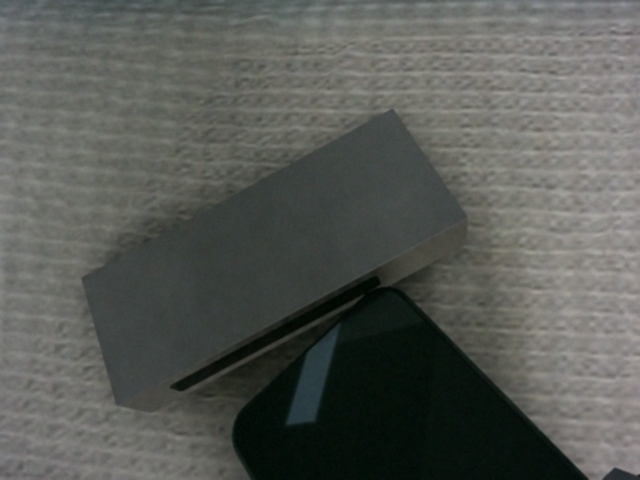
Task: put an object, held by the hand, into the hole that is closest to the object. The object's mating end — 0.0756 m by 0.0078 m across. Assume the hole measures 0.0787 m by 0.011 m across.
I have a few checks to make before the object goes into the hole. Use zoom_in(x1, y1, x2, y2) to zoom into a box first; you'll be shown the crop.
zoom_in(160, 90, 550, 480)
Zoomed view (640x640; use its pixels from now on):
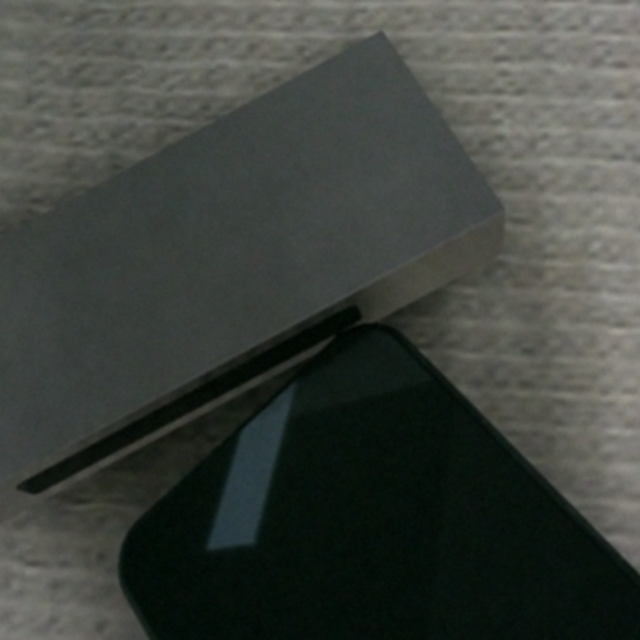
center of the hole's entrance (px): (190, 402)
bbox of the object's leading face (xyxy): [115, 317, 361, 540]
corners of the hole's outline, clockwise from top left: (11, 487), (356, 302), (363, 319), (35, 495)
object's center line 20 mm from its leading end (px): (296, 504)
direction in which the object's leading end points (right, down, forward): [-0.56, -0.60, 0.57]
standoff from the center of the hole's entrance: 8.8 mm
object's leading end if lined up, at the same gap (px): (207, 439)
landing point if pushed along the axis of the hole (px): (223, 394)
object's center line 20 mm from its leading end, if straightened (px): (282, 520)

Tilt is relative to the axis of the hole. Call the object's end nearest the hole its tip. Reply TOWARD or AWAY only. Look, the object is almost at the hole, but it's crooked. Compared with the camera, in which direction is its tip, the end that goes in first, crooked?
AWAY

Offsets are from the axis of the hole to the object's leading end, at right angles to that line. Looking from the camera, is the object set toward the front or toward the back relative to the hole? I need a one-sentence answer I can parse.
It is set toward the back.

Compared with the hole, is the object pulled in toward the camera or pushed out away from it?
Pushed out

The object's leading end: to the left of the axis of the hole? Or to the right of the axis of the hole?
right

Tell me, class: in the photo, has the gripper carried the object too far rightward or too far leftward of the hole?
It has carried it too far rightward.

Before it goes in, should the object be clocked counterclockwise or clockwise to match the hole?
clockwise

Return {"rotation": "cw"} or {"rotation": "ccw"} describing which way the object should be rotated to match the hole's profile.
{"rotation": "cw"}

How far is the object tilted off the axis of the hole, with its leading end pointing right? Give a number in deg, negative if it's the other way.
-11
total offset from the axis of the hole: 8.1 mm
